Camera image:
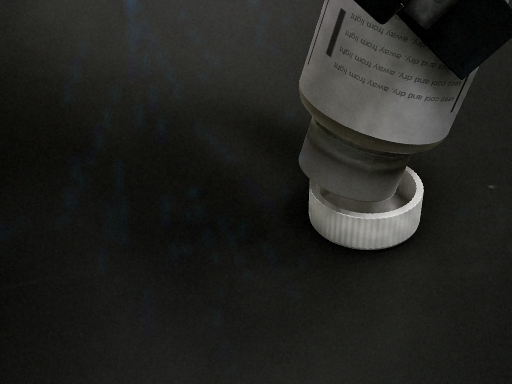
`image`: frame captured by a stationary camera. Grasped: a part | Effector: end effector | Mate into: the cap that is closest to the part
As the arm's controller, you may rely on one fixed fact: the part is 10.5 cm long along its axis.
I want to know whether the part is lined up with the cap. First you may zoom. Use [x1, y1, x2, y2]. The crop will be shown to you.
[170, 0, 450, 280]
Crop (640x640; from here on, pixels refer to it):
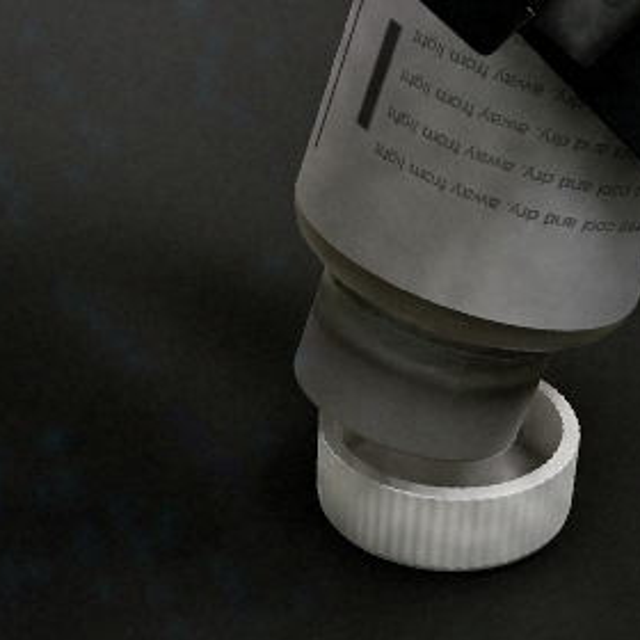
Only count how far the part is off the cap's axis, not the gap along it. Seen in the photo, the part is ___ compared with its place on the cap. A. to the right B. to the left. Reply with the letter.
B
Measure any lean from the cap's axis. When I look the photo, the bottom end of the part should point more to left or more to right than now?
right
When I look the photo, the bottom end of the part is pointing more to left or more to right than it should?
left
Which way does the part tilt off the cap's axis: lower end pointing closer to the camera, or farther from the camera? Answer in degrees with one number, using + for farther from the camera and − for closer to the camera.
-5
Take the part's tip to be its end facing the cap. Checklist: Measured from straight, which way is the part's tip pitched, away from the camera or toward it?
The tip is pitched 5° toward the camera.
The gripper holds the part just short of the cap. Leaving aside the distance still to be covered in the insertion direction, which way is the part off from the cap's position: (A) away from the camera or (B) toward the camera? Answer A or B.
B
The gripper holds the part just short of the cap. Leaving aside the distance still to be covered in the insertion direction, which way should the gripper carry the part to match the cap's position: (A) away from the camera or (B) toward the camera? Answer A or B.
A
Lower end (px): (405,393)
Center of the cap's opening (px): (448,420)
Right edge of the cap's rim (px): (565,428)
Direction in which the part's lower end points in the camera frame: [-0.25, 0.81, 0.53]
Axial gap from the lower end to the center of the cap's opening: 0.8 cm
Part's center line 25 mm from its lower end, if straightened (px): (414,244)
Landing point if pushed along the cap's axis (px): (403,434)
